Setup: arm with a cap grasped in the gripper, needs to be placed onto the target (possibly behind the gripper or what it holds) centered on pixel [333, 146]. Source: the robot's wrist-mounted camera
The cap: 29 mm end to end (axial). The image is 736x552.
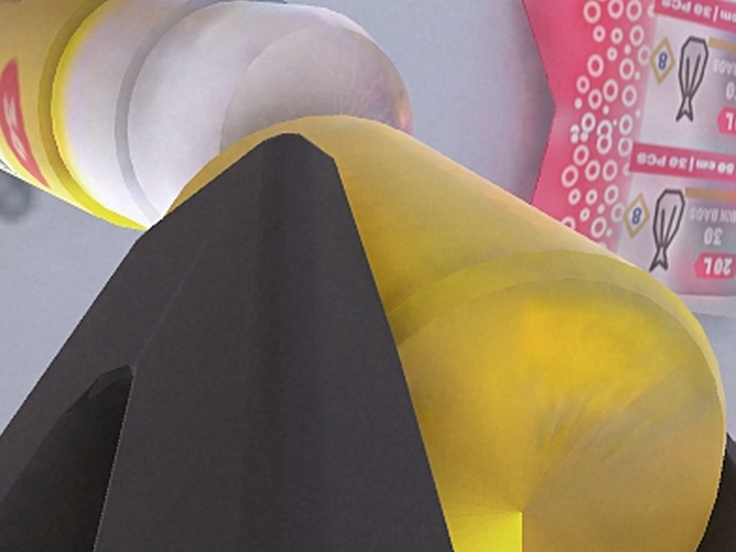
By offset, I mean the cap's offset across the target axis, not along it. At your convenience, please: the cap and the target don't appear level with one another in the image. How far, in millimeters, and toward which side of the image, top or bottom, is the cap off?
Toward the bottom, 10.4 mm
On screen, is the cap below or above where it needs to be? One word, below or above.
below
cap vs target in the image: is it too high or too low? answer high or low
low
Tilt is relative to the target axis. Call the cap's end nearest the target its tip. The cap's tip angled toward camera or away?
away
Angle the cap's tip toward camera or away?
toward
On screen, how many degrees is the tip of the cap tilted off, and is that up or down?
10°, up
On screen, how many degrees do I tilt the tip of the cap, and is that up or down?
10°, down
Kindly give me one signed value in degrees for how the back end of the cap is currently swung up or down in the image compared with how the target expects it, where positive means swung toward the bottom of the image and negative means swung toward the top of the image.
+10°
